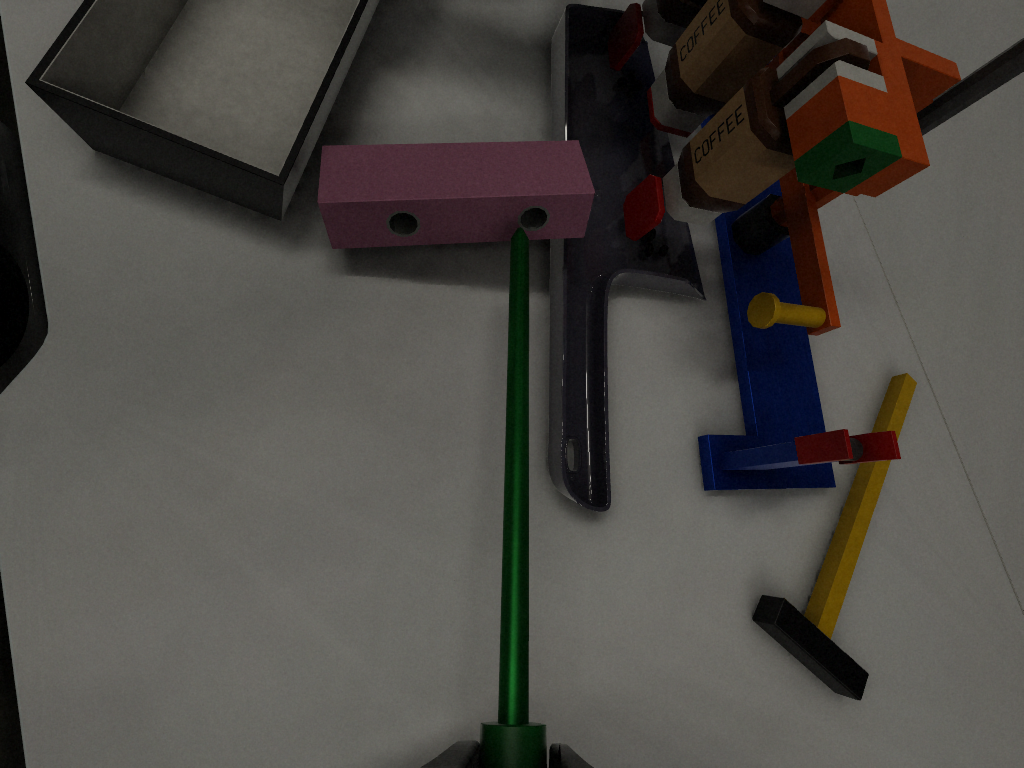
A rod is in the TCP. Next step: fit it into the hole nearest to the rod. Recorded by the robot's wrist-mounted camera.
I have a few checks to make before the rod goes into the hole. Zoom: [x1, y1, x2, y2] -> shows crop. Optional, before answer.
[460, 190, 560, 290]
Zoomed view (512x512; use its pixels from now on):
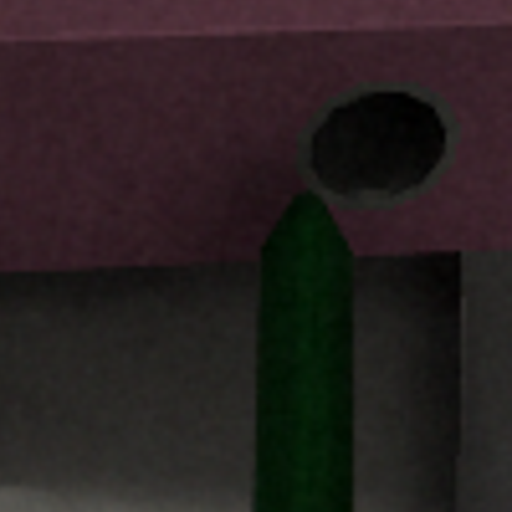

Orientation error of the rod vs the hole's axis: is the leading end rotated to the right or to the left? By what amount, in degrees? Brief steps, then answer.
Leading end at (307, 201)
30 mm back along its center line: (303, 435)
If it were straight, that would be at (353, 432)
The difference has a component of 48.8 px to the left
At about 10.97 px/mm, that's 48.8 / 10.97 = 4.4 mm
Its rear end leans asin(4.4 / 30) = 8° that way, so its leading end points to the right
=> Right, 8°

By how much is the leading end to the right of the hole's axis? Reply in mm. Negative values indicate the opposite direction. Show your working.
Leading end at (307, 201), hole at (377, 147)
Gap along the axis ≈ 6.7 mm
Pushed straight in, it lands at (297, 153)
Its miss has a component of 80.1 px to the left
Scale that way ≈ 10.2 px/mm
Offset = 80.1 / 10.2 = 7.9 mm
=> -7.9

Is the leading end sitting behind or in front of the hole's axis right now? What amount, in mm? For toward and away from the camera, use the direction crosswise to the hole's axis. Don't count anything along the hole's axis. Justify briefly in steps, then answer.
Leading end at (307, 201), hole at (377, 147)
Gap along the axis ≈ 6.7 mm
Pushed straight in, it lands at (297, 153)
Its miss has a component of 12.6 px toward the viewer
Scale that way ≈ 7.82 px/mm
Offset = 12.6 / 7.82 = 1.6 mm
=> In front, 1.6 mm

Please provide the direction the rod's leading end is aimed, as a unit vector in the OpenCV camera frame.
[0.02, -0.86, 0.50]

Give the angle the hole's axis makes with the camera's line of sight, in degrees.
43°
